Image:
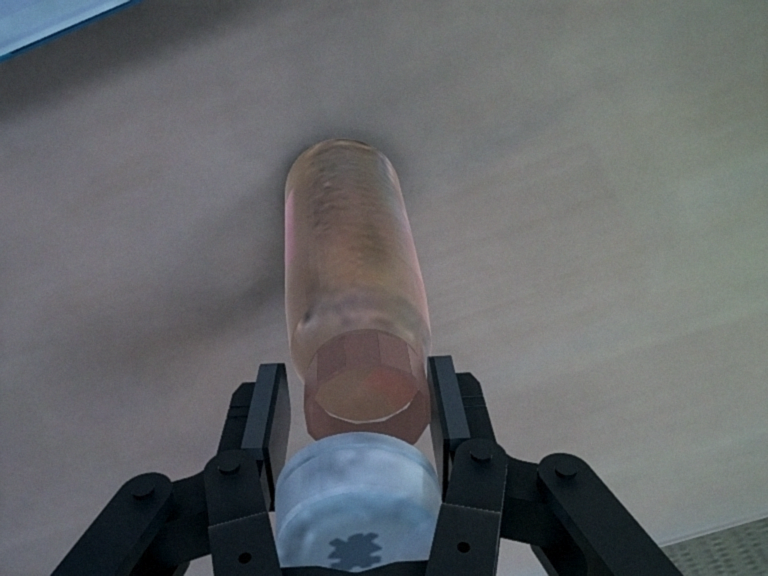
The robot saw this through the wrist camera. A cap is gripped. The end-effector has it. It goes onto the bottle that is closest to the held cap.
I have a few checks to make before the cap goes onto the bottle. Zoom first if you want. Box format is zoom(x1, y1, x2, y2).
zoom(240, 246, 570, 576)
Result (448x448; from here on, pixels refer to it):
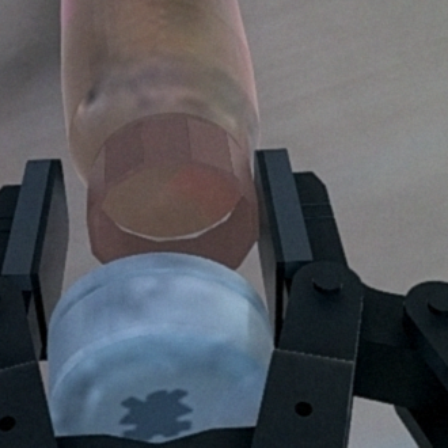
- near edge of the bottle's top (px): (171, 158)
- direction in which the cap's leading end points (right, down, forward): [-0.06, -0.51, 0.86]
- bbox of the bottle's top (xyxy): [85, 159, 259, 292]
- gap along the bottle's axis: 20.6 mm

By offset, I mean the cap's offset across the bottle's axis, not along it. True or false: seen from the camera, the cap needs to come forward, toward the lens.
True
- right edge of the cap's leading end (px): (270, 328)
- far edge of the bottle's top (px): (176, 292)
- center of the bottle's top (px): (174, 228)
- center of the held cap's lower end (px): (159, 334)

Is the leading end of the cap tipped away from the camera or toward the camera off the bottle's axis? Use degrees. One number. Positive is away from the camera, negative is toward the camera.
-0.1

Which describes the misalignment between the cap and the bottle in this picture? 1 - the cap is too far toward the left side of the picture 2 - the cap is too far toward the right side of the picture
1

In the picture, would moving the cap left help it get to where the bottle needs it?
No
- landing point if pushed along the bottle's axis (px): (157, 256)
